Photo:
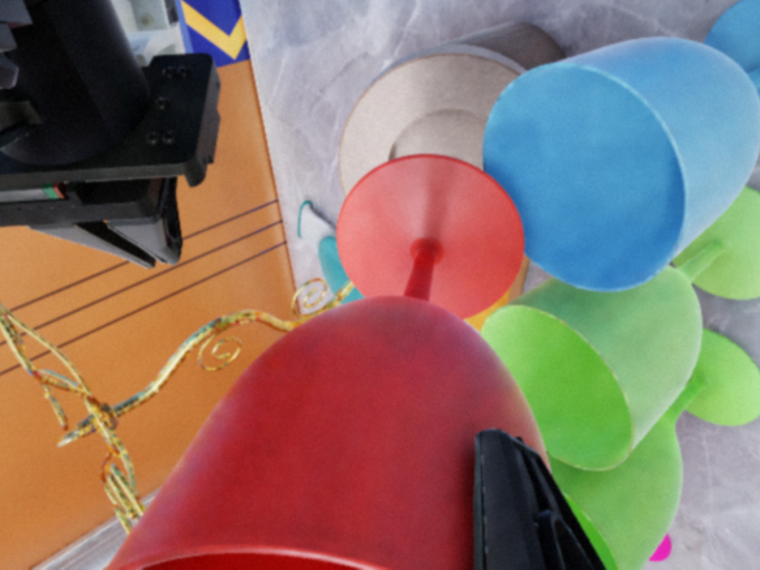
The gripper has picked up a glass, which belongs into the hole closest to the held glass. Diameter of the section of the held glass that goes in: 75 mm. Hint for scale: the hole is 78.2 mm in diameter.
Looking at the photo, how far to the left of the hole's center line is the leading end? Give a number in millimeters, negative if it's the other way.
+4.7
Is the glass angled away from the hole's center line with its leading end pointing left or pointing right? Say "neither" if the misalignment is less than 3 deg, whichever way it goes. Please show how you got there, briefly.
Leading end at [428, 243]
50 mm back along its center line: [412, 312]
If it were straight, that would be at [415, 314]
The difference has a component of 3.1 px left
At about 3.06 px/mm, that's 3.1 / 3.06 = 1.0 mm
Its back end leans asin(1.0 / 50) = 1° that way, so its leading end points right
Final answer: neither
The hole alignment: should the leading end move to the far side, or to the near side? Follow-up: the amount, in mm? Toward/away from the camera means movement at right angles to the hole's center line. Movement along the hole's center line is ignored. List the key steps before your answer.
Leading end at [428, 243], hole at [450, 171]
Gap along the axis ≈ 136.9 mm
Pushed straight in, it lands at [447, 138]
Its miss has a component of 33.0 px to the near side
Scale that way ≈ 1.58 px/mm
Offset = 33.0 / 1.58 = 20.9 mm
Final answer: 20.9 mm to the far side
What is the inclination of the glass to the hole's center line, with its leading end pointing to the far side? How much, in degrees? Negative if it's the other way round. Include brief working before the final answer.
Leading end at [428, 243]
50 mm back along its center line: [412, 312]
If it were straight, that would be at [415, 314]
The difference has a component of 1.4 px to the near side
At about 2.52 px/mm, that's 1.4 / 2.52 = 0.6 mm
Its back end leans asin(0.6 / 50) = 1° that way, so its leading end points to the far side
Final answer: +1
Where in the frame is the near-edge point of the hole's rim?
[460, 109]
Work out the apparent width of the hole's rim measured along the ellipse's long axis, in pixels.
127
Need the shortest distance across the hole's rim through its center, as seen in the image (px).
119
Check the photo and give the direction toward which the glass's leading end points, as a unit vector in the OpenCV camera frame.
[0.14, -0.47, 0.87]
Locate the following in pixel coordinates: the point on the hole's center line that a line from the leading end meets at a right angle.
[433, 289]
